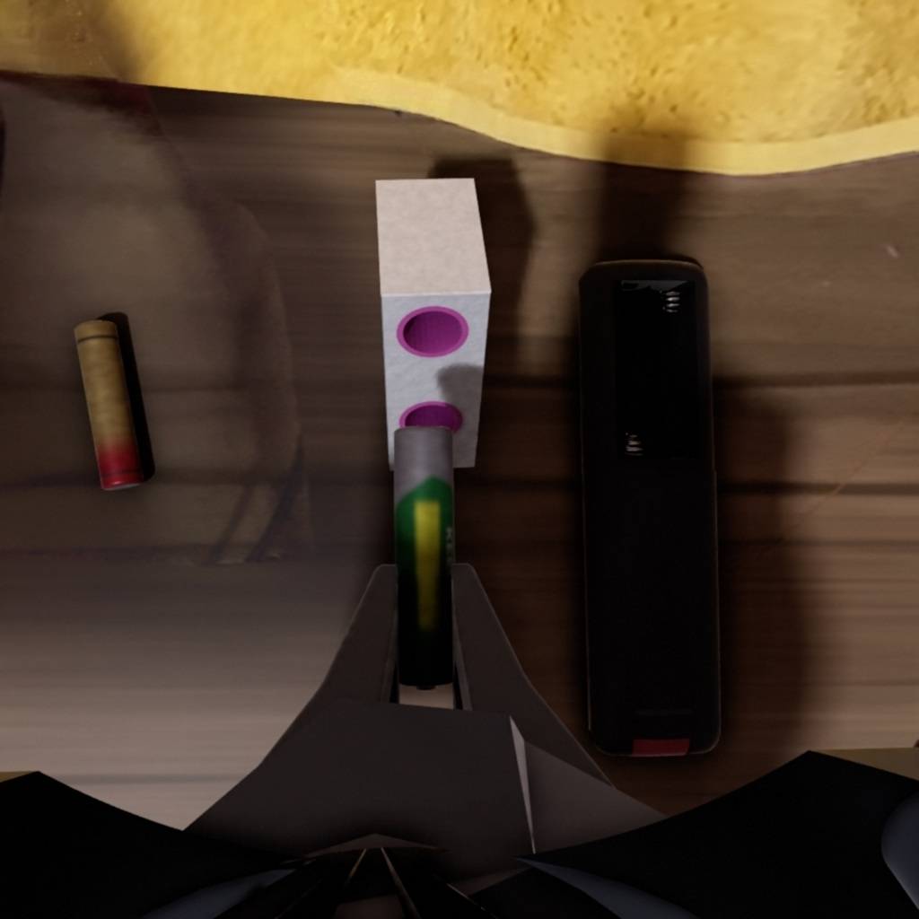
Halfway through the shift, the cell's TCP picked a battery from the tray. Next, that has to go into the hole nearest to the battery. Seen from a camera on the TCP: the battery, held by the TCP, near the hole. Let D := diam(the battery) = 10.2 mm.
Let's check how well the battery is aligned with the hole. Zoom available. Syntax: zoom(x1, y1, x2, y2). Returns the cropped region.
zoom(110, 100, 680, 670)
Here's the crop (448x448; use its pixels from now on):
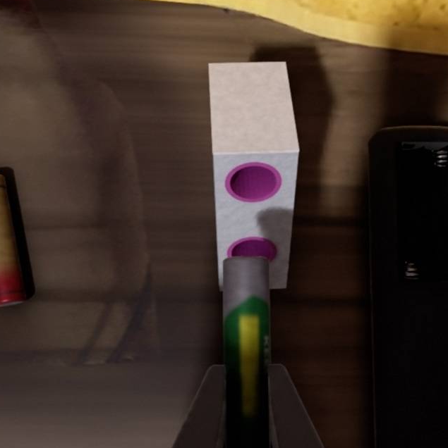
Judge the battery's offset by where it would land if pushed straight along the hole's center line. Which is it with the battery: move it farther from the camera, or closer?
Move it farther from the camera, 5 mm.
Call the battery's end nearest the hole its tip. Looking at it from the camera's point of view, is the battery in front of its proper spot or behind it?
front
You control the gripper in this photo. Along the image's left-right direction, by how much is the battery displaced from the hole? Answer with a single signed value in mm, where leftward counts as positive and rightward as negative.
+3 mm
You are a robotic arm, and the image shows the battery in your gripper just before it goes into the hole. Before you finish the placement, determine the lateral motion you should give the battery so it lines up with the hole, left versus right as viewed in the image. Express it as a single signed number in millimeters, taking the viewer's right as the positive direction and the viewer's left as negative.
+3 mm
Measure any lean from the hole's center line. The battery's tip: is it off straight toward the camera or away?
Toward, by 31°.
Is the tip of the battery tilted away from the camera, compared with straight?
No
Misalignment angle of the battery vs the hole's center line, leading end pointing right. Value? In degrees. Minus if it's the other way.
4
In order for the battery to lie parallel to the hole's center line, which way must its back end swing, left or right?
right
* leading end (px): [245, 258]
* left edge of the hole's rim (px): [229, 184]
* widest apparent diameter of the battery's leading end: 46 px
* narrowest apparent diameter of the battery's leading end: 6 px
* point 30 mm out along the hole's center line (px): [262, 278]
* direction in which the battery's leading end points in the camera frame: [-0.02, -1.00, 0.09]
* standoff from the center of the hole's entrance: 28 mm
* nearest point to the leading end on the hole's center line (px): [261, 271]
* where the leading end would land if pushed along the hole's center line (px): [239, 168]
